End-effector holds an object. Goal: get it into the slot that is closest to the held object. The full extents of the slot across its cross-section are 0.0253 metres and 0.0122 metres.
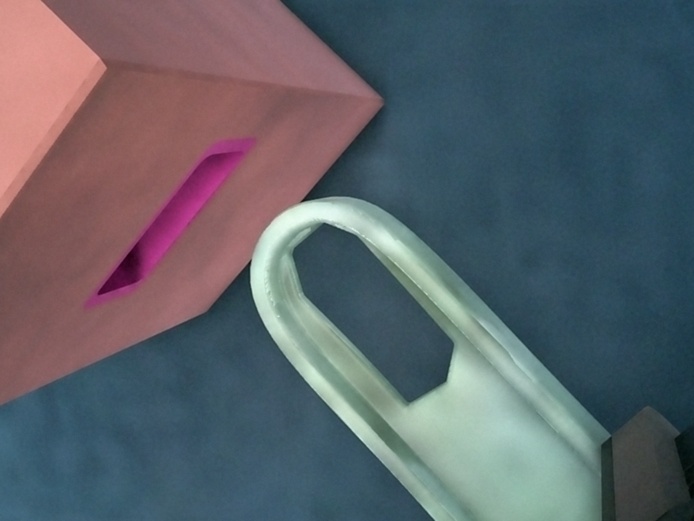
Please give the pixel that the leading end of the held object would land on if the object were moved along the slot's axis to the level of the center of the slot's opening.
(216,159)
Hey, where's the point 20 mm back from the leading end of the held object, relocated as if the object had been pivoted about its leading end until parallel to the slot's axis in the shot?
(393,331)
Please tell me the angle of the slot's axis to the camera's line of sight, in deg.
74
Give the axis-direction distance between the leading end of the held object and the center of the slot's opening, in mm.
11
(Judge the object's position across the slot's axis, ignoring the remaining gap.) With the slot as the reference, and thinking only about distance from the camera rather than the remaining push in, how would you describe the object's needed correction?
Further from the camera
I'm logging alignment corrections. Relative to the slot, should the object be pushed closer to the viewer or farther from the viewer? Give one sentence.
It should be pushed farther from the viewer.
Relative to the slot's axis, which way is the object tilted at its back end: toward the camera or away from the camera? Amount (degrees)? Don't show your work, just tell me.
1° toward
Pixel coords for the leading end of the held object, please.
(278,220)
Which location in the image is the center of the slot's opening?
(171,222)
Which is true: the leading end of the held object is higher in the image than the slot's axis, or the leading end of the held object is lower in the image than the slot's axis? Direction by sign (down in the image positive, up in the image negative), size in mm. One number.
-10
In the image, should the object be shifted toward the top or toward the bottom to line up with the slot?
Toward the bottom
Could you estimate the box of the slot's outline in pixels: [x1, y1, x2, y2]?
[93, 150, 246, 296]
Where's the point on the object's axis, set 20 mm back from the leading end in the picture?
(389,334)
